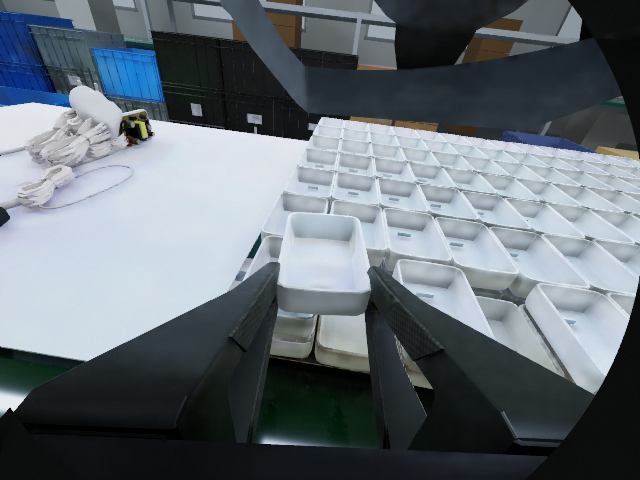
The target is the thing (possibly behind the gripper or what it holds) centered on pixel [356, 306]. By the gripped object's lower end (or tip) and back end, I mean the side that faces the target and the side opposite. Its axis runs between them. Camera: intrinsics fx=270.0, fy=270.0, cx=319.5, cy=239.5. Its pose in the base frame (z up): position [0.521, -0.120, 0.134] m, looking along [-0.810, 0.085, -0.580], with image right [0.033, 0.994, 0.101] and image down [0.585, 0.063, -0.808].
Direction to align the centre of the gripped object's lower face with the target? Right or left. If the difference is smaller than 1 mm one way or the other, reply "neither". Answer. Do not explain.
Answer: right
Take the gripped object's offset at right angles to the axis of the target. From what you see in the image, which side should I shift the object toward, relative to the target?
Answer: The right
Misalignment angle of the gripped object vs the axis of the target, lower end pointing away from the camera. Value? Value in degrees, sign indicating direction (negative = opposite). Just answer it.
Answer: -1
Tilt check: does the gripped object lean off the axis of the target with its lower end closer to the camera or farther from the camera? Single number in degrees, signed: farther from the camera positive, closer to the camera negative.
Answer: -1
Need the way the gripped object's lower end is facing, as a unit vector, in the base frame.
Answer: [0.01, 0.02, -1.00]
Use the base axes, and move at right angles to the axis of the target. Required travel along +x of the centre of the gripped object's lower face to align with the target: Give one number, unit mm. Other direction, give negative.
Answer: 0.9
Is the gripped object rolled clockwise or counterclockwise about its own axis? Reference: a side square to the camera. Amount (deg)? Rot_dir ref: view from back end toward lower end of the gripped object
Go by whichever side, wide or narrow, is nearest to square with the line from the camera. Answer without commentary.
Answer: counterclockwise, 4°
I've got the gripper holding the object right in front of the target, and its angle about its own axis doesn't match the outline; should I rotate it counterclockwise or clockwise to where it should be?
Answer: Rotate it 6° clockwise.
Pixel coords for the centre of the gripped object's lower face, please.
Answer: (321, 273)
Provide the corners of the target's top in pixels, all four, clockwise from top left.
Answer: (326, 265), (386, 275), (398, 362), (313, 348)
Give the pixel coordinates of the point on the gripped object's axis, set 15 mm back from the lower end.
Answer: (323, 249)
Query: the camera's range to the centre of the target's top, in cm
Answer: 15.6 cm
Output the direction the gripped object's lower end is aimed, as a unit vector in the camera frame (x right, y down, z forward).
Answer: [-0.08, 0.82, 0.57]
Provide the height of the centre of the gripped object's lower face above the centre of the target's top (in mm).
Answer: 22.5 mm
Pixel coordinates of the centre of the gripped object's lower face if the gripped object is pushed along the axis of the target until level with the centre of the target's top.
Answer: (317, 303)
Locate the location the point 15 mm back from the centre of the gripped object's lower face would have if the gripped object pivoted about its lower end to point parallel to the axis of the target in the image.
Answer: (324, 249)
